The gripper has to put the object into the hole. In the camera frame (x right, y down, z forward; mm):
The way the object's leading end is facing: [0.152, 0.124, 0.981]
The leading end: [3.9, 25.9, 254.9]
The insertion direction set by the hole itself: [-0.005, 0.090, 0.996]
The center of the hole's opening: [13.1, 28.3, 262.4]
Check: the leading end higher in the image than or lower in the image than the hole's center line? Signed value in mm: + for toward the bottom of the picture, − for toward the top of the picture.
-1.7
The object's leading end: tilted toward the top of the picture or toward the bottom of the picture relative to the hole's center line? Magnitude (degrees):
Down, 2.0°
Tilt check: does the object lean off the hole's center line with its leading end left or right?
Right
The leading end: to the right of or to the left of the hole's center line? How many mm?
Left, 9.3 mm
